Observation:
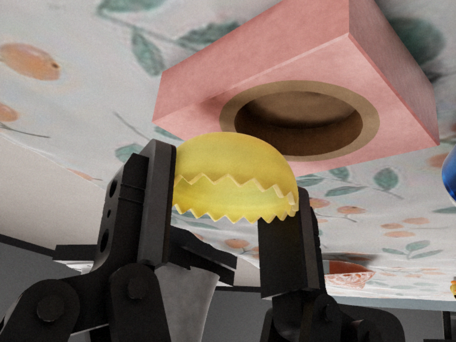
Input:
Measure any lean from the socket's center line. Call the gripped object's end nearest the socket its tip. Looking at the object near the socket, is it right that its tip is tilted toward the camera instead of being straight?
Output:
Yes

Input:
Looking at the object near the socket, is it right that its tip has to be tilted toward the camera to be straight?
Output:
No

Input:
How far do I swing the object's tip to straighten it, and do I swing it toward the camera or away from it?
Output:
3°, away from the camera

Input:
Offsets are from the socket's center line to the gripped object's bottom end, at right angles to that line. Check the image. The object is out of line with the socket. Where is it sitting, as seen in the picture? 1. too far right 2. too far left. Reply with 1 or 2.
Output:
2

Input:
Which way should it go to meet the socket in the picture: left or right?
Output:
Right

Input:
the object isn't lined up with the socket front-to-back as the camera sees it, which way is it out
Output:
forward, toward the camera

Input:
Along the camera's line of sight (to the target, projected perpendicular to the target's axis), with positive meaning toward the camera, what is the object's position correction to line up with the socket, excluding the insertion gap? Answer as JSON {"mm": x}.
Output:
{"mm": -5.7}
